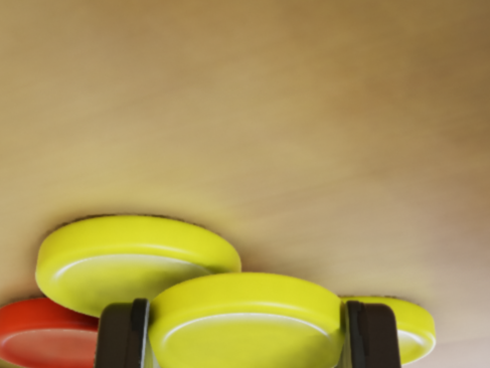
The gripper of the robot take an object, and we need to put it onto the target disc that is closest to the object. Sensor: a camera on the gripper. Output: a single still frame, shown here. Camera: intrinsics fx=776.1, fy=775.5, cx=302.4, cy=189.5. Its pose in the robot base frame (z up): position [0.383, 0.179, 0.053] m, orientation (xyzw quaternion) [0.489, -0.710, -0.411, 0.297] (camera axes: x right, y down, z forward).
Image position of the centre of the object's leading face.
(248, 317)
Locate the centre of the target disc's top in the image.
(139, 290)
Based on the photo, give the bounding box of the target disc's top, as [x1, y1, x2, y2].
[34, 248, 240, 324]
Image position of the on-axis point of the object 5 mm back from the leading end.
(247, 347)
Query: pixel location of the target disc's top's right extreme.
(240, 294)
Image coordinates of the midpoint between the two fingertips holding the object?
(247, 324)
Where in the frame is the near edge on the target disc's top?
(134, 248)
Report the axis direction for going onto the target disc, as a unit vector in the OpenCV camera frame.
[-0.02, -0.87, 0.49]
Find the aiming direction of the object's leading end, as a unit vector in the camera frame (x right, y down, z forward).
[-0.02, -0.83, 0.56]
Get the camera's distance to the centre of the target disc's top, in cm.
12.6 cm
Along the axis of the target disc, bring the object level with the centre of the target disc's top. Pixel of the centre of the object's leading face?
(248, 289)
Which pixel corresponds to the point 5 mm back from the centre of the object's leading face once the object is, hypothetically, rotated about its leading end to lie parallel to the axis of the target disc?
(247, 348)
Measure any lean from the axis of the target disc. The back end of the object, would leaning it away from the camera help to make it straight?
Yes
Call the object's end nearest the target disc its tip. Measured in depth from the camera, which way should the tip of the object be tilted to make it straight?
Toward the camera
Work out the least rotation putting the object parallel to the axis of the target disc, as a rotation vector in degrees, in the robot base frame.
[-2, -5, 0]
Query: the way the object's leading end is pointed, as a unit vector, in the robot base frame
[-0.08, 0.03, -1.00]
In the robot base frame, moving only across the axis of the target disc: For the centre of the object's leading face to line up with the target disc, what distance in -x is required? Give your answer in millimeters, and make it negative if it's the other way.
-6.3
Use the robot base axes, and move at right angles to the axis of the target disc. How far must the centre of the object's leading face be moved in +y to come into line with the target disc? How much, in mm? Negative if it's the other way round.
16.0
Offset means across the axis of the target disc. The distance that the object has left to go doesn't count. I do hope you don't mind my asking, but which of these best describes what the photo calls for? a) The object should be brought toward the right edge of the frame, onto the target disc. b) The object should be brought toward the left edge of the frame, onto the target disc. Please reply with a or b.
b
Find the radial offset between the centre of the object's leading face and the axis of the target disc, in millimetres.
17.2
